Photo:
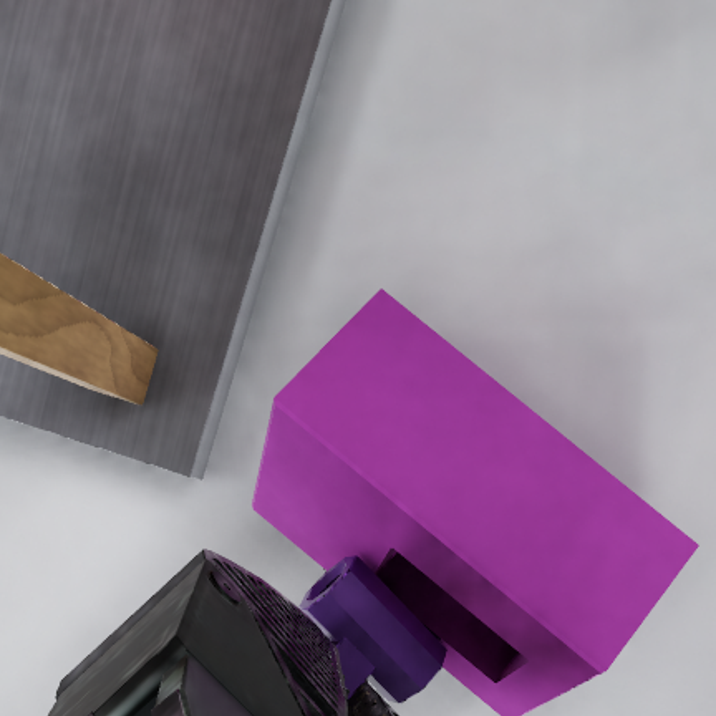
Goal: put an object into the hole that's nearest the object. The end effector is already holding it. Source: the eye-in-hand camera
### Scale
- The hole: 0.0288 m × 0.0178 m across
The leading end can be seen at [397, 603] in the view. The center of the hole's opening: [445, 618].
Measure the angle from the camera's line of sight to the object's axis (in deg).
75
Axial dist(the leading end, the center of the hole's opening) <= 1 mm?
yes
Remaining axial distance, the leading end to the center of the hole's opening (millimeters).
0.8 mm
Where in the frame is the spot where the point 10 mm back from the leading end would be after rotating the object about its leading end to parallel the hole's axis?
[362, 644]
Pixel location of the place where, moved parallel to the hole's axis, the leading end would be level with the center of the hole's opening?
[399, 600]
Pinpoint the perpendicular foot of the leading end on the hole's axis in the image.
[443, 621]
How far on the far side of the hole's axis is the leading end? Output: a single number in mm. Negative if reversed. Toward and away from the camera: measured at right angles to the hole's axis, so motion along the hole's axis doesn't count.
7.3
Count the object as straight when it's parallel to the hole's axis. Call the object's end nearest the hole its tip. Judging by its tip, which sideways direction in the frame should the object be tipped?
Left
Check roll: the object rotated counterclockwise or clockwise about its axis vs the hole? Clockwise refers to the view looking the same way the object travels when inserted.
clockwise
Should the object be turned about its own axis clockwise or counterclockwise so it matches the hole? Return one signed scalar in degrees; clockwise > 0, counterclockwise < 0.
-18
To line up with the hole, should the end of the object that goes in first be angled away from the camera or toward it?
away
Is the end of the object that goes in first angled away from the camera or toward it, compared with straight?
toward
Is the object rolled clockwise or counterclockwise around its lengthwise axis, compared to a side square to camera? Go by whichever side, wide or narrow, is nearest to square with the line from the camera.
clockwise
